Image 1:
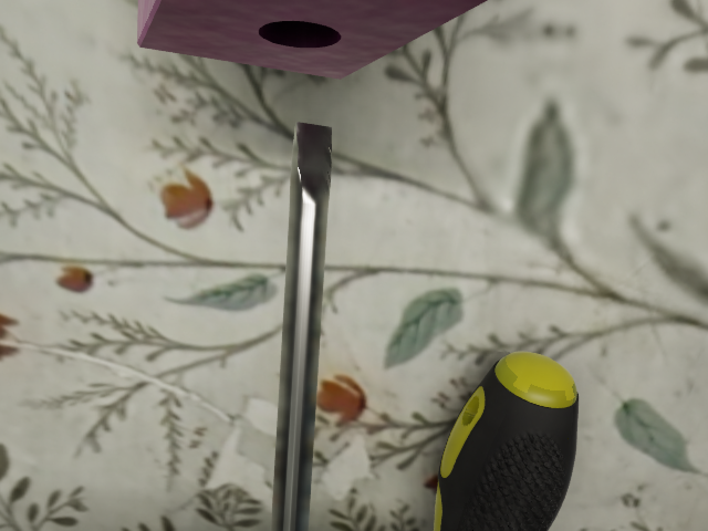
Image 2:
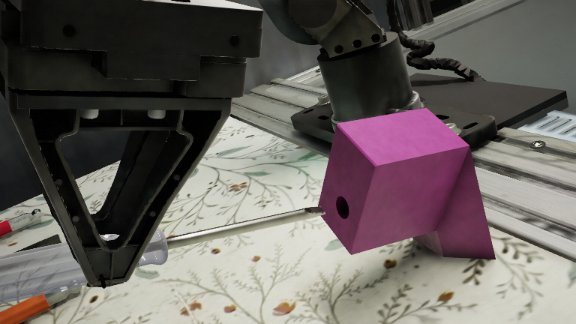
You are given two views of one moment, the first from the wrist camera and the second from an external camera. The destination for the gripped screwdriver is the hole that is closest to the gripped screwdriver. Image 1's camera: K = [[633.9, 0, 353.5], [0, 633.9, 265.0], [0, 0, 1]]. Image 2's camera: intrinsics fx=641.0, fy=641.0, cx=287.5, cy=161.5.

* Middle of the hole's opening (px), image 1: (299, 35)
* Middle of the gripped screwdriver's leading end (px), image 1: (313, 124)
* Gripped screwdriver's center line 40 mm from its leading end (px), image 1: (295, 444)
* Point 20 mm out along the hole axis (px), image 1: (294, 193)
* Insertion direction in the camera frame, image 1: [0.04, -1.00, -0.03]
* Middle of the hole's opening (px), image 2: (342, 207)
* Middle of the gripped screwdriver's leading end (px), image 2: (322, 210)
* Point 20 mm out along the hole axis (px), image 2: (303, 217)
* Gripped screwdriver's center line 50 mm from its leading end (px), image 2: (214, 233)
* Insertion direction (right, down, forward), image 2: [0.88, -0.17, 0.45]
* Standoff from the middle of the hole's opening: 11.6 mm
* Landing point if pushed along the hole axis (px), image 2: (345, 204)
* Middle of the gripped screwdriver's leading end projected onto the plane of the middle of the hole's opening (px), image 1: (317, 30)

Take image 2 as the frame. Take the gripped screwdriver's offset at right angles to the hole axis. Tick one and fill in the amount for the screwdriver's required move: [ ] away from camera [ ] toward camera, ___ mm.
Away from camera, 2.9 mm

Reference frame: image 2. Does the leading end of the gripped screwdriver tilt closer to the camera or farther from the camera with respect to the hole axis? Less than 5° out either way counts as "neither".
neither

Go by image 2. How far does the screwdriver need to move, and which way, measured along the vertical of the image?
1.0 mm toward the bottom

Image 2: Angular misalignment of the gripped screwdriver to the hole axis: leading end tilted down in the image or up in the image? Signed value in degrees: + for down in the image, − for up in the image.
1

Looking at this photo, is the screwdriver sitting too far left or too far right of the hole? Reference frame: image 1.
It's sitting too far right.

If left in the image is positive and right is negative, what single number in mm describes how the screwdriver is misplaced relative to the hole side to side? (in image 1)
-2.1 mm
